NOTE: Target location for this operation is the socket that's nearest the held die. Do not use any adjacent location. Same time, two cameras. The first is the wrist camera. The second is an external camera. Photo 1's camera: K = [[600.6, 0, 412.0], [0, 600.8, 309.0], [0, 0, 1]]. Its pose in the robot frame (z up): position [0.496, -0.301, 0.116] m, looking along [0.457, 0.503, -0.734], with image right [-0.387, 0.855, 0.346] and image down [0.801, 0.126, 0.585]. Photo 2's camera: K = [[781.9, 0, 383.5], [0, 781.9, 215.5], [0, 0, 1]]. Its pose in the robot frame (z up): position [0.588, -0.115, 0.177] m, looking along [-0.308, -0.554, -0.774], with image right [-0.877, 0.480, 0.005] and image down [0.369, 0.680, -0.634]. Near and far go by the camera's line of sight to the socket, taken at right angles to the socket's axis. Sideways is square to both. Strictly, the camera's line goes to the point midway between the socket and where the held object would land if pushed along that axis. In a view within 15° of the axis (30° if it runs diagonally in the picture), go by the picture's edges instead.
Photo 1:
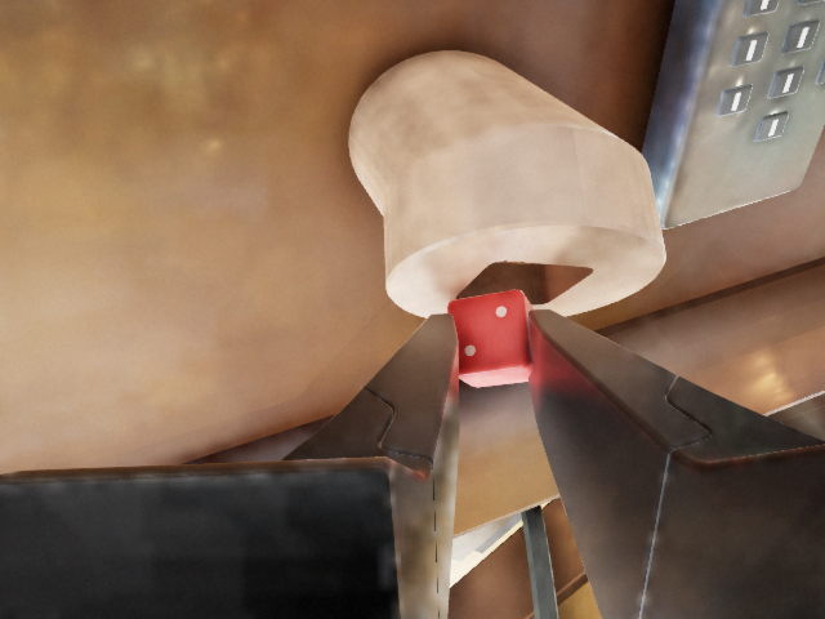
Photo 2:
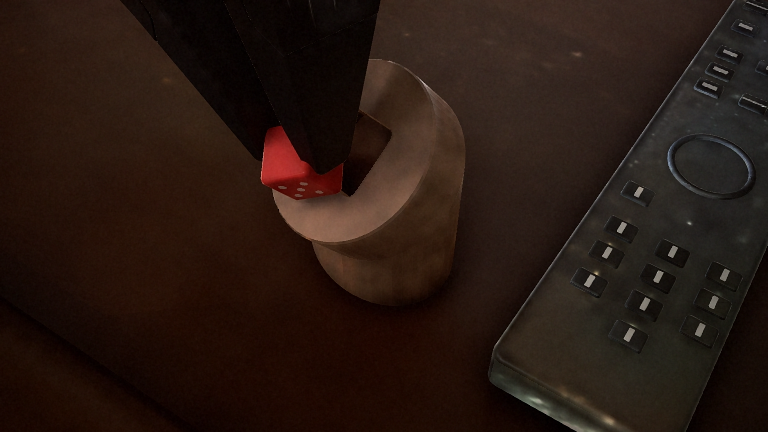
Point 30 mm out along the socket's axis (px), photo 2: [266, 96]
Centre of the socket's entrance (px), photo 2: [347, 148]
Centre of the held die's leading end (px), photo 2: [321, 171]
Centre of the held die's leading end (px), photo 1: [492, 303]
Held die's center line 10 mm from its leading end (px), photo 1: [497, 356]
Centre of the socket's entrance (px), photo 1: [521, 285]
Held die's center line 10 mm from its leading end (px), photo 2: [295, 156]
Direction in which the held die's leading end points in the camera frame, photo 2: [0.52, 0.28, 0.81]
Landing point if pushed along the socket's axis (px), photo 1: [491, 299]
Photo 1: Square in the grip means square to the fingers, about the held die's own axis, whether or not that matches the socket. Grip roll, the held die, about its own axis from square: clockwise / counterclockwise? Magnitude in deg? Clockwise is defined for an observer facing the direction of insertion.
Counterclockwise, 19.3°
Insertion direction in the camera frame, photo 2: [0.52, 0.29, 0.80]
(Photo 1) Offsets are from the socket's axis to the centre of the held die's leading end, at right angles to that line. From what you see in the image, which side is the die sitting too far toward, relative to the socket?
The left
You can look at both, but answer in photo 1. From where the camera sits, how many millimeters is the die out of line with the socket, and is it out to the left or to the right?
5.5 mm, to the left
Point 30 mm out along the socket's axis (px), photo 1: [541, 462]
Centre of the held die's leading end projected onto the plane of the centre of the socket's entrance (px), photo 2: [323, 172]
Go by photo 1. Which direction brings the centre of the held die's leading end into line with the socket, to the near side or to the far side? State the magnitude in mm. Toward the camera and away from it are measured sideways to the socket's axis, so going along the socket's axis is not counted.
Near side, 6.1 mm
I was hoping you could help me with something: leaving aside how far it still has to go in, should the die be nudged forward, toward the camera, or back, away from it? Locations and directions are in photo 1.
forward
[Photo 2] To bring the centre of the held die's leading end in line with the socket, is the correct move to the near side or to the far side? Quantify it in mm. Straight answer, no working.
Near side, 2.7 mm
